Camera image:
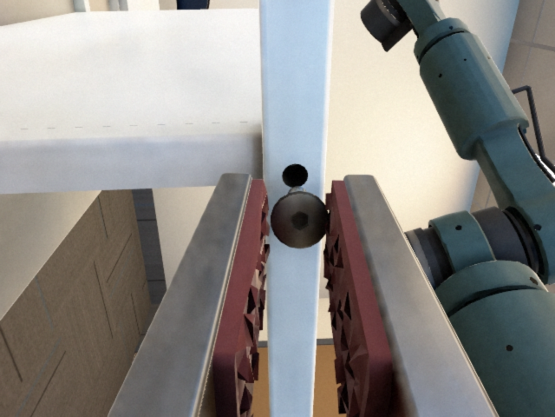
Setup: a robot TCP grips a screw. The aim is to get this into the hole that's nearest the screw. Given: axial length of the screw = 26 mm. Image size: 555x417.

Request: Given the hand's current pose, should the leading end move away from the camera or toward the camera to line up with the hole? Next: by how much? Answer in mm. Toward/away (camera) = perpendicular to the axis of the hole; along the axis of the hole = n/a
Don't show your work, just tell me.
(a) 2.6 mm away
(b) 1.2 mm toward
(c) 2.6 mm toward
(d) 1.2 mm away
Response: c
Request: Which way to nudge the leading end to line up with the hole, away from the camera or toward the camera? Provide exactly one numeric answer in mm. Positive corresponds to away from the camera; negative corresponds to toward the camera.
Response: -2.6
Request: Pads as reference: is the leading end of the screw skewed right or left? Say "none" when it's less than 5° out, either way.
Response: none
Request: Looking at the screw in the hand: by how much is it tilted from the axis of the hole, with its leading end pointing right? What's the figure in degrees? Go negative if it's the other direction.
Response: 1
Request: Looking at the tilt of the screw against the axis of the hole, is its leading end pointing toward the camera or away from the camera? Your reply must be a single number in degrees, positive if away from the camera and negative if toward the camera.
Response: 18
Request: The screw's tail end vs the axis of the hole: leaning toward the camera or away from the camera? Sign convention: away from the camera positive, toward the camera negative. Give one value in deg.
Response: -18
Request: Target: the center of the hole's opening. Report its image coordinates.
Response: [295, 175]
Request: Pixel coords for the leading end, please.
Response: [297, 195]
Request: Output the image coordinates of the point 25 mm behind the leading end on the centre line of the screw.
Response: [299, 219]
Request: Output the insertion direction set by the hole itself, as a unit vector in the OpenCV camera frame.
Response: [-0.05, -0.49, 0.87]
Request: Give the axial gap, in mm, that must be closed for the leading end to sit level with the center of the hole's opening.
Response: 5.4 mm
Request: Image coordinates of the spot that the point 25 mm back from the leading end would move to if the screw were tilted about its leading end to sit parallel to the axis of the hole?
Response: [310, 258]
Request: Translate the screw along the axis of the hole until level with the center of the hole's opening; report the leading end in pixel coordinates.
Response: [295, 185]
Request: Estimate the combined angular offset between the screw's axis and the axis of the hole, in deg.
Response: 18°
